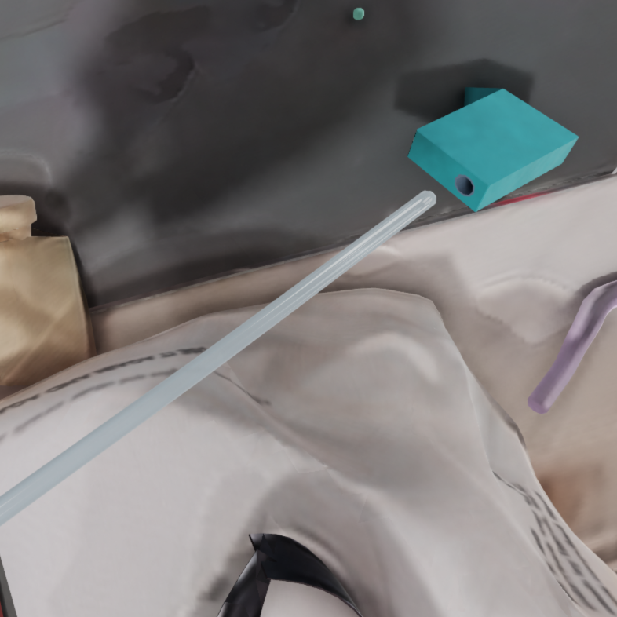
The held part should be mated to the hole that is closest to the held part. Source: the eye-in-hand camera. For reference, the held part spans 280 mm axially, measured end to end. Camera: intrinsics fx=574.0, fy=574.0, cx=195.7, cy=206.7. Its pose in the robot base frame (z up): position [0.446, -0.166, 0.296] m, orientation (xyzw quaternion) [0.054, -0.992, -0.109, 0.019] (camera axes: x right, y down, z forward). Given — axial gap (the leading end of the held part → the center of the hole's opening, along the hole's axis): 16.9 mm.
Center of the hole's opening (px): (464, 185)
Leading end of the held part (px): (432, 195)
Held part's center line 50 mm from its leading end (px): (341, 263)
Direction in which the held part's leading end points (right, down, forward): [0.80, -0.50, 0.34]
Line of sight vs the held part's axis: 51 deg
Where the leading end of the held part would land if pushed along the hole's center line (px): (463, 178)
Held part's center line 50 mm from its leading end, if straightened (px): (331, 248)
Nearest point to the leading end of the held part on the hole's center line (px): (433, 202)

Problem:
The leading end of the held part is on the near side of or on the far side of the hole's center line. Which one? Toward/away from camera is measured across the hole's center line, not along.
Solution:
Near side

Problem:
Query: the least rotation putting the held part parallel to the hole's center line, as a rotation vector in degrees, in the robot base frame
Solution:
[1, 4, -6]

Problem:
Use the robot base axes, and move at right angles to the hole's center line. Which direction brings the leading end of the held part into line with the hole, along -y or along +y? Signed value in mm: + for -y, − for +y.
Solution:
-2.6

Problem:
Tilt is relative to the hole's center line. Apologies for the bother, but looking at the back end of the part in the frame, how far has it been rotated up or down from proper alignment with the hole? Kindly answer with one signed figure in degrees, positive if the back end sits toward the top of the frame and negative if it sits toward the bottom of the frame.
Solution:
-7°

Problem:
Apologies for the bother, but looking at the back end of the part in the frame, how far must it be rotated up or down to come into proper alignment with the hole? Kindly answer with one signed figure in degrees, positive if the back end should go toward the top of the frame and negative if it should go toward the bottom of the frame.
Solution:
+7°
